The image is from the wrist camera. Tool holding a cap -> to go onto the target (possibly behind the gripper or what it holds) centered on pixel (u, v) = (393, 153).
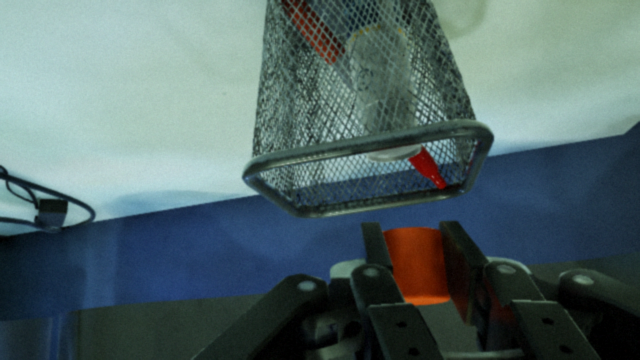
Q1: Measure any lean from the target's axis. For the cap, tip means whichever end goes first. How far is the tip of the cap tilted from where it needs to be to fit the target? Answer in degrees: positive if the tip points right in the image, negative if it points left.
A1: +3°

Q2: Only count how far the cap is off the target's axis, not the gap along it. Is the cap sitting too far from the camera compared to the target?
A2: No

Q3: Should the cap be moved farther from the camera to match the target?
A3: Yes

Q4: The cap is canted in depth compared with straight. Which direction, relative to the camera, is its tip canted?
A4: Away from the camera
